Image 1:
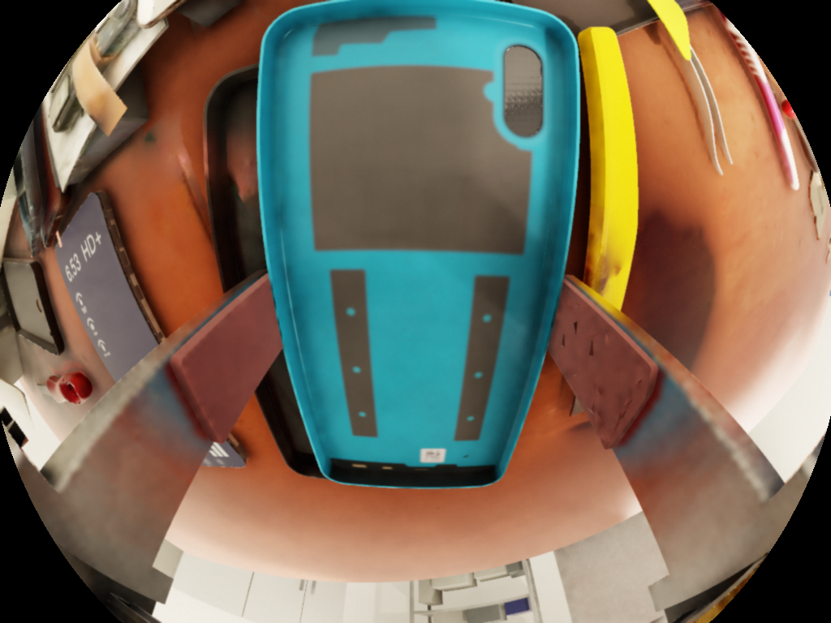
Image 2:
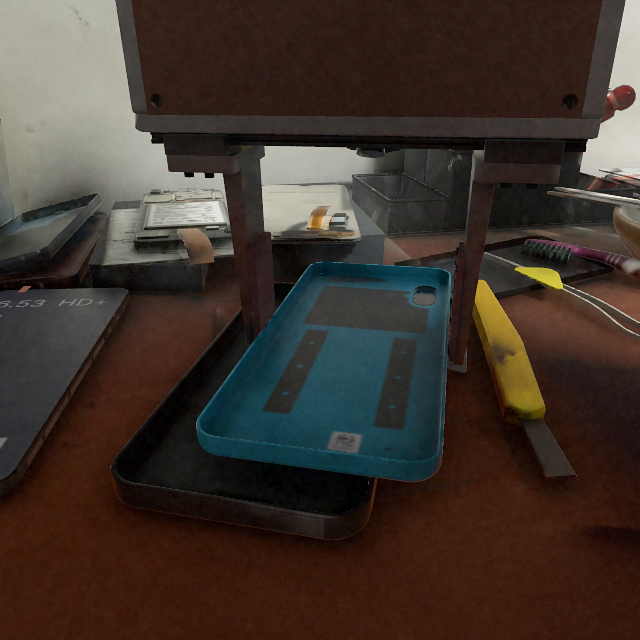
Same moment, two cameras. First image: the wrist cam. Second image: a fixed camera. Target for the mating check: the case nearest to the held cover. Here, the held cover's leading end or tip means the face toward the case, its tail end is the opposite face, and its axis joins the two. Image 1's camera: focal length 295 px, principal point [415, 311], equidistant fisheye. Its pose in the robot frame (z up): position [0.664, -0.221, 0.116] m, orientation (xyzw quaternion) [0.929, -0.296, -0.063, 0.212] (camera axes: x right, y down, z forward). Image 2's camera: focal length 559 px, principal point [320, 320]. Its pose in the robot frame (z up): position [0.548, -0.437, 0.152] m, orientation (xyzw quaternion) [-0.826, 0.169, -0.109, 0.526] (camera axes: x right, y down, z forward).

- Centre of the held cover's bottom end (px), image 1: [415, 303]
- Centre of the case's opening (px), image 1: [342, 334]
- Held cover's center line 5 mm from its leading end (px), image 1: [414, 311]
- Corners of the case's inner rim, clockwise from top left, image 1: [207, 83], [480, 49], [449, 481], [292, 473]
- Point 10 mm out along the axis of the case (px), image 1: [335, 352]
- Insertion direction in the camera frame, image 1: [-0.01, -0.43, 0.90]
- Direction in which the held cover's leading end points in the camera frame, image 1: [0.01, -0.43, 0.90]
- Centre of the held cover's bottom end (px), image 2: [354, 346]
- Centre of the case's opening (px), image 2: [297, 359]
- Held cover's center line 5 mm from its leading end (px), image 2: [354, 335]
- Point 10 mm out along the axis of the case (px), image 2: [296, 337]
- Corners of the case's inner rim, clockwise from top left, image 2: [265, 281], [406, 292], [362, 518], [102, 477]
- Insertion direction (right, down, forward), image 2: [0.00, 0.91, 0.42]
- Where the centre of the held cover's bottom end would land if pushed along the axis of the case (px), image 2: [354, 351]
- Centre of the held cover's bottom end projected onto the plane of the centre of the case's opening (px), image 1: [414, 300]

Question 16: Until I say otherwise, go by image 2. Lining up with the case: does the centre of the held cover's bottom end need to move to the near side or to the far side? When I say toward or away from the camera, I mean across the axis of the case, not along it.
Near side

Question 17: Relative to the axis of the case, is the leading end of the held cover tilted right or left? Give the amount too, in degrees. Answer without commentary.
Right, 1 deg

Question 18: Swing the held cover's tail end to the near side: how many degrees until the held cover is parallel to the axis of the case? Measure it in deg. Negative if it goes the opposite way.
0

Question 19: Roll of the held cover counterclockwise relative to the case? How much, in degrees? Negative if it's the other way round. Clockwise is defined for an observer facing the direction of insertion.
-1

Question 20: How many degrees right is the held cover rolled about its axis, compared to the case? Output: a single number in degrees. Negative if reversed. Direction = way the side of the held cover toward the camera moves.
-1

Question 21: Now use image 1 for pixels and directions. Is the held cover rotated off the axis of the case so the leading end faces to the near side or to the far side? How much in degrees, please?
0 deg
